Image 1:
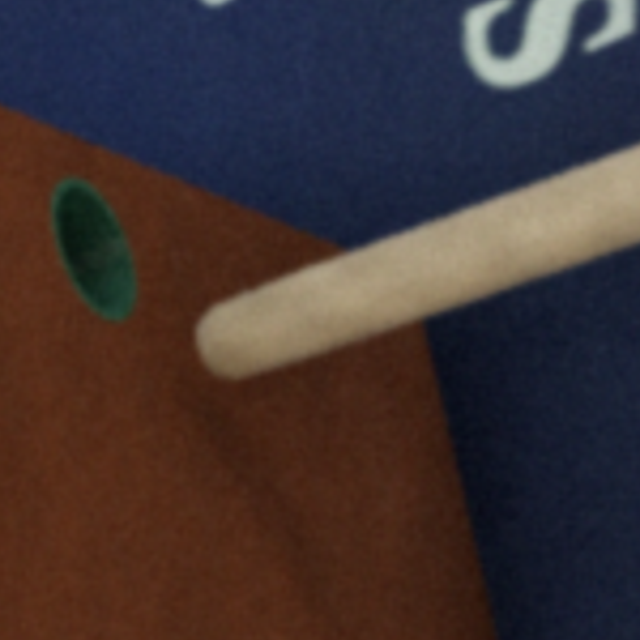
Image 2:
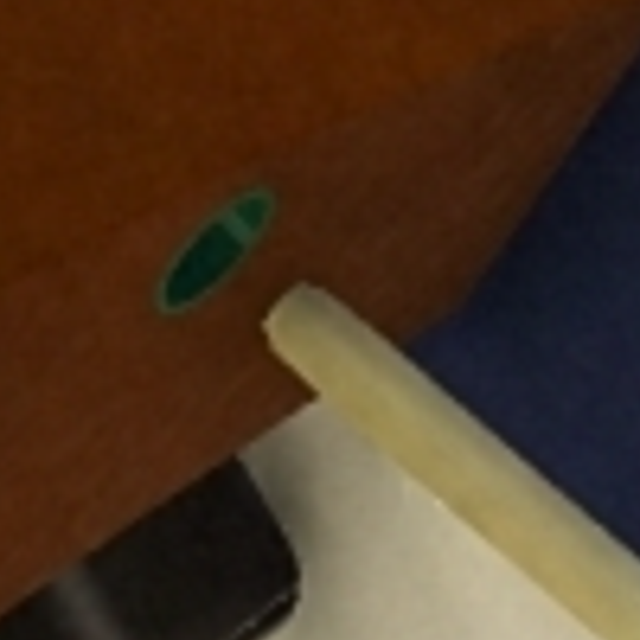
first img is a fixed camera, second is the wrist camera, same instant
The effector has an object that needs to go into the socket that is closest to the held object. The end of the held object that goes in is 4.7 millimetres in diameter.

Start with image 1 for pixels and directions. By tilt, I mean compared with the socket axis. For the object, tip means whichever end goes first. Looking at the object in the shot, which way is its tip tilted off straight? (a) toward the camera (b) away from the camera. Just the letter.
a
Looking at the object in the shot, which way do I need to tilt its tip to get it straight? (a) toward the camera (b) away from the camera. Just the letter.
b
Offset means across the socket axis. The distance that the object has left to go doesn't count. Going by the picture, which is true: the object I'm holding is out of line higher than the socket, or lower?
lower
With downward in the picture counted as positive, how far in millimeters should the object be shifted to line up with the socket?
-7.5 mm
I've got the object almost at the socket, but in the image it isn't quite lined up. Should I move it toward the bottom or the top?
top
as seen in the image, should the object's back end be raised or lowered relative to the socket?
it should be raised.
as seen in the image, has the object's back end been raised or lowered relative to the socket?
it's been lowered.
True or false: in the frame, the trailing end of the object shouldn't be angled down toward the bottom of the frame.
True
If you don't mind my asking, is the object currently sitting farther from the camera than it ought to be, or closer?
farther
